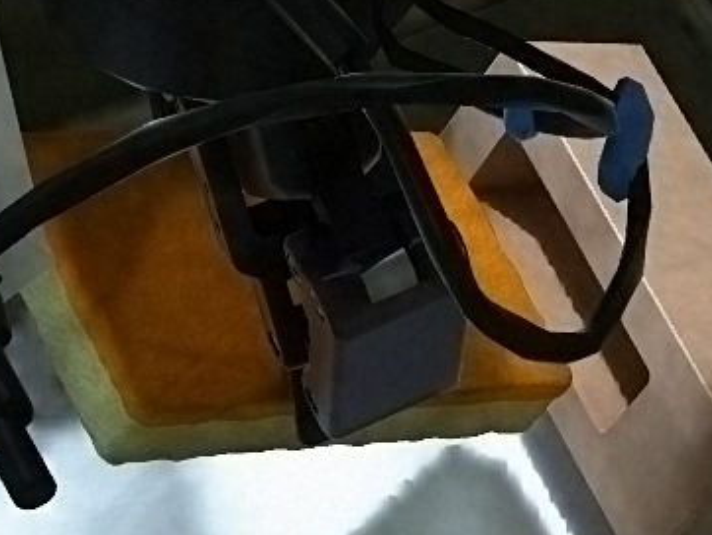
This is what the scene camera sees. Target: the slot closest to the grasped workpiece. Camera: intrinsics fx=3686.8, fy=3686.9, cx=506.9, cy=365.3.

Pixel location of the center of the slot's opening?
(555, 279)

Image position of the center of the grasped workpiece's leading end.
(489, 280)

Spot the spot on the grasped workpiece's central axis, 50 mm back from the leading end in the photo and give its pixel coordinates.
(311, 286)

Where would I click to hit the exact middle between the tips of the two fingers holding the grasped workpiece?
(282, 306)

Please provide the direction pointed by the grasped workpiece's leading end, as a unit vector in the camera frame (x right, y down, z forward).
[0.73, -0.04, 0.68]

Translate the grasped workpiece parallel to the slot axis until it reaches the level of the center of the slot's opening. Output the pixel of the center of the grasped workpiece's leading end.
(565, 277)

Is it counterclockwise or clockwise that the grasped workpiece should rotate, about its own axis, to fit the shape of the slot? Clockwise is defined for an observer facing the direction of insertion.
counterclockwise

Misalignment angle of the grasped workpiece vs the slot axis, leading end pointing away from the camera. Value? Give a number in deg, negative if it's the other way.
2

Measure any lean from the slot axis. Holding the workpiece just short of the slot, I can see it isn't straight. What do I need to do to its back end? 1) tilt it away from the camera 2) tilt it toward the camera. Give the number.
1

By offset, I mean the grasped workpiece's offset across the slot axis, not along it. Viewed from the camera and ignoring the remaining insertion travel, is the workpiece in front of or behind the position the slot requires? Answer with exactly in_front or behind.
in_front

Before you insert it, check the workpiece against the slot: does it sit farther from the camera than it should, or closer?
Closer

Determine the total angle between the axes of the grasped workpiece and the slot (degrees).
2 degrees
